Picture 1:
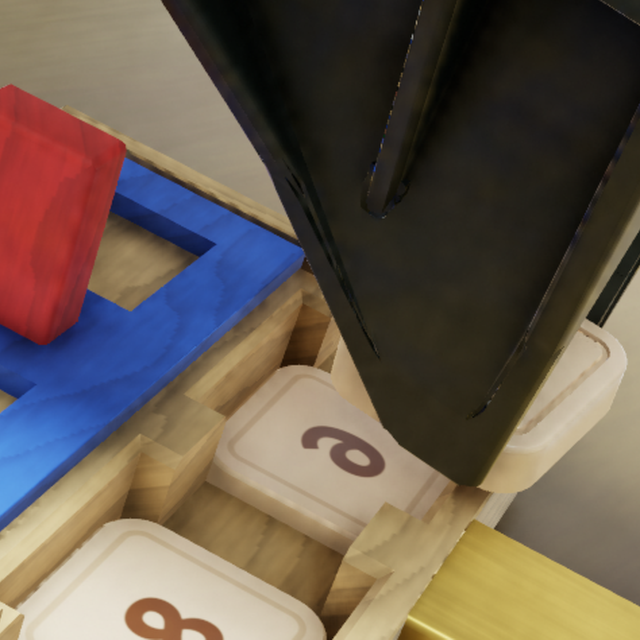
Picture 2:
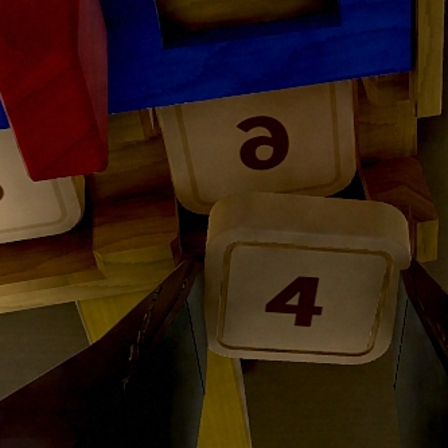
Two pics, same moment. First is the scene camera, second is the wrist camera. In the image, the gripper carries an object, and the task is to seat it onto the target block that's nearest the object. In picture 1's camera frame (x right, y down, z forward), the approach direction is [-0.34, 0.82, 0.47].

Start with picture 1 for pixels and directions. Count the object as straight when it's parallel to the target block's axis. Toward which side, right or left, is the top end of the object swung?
left

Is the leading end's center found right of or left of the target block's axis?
right

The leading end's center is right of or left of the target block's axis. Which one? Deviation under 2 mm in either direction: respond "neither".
right

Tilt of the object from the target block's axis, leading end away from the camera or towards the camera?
away

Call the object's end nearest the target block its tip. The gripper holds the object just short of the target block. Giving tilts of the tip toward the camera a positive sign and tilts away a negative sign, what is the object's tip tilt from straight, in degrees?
-8°

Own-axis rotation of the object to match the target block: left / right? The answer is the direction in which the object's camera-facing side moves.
right

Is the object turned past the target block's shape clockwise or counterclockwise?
clockwise
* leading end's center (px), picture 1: (473, 388)
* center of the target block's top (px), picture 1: (343, 450)
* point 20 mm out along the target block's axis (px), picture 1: (393, 320)
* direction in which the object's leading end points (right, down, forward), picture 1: [-0.25, 0.77, 0.59]
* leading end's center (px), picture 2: (303, 262)
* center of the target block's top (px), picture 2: (262, 142)
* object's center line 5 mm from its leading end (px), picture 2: (302, 288)
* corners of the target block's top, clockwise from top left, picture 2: (149, 83), (351, 54), (358, 194), (181, 222)
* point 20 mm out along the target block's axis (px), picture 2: (279, 240)
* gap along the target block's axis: 15 mm
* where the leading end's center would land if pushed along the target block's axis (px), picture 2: (289, 193)
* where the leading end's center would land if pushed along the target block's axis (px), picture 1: (434, 481)

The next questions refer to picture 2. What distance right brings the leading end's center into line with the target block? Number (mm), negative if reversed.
-3

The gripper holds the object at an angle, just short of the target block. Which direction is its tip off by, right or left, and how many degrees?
Right, 9 degrees
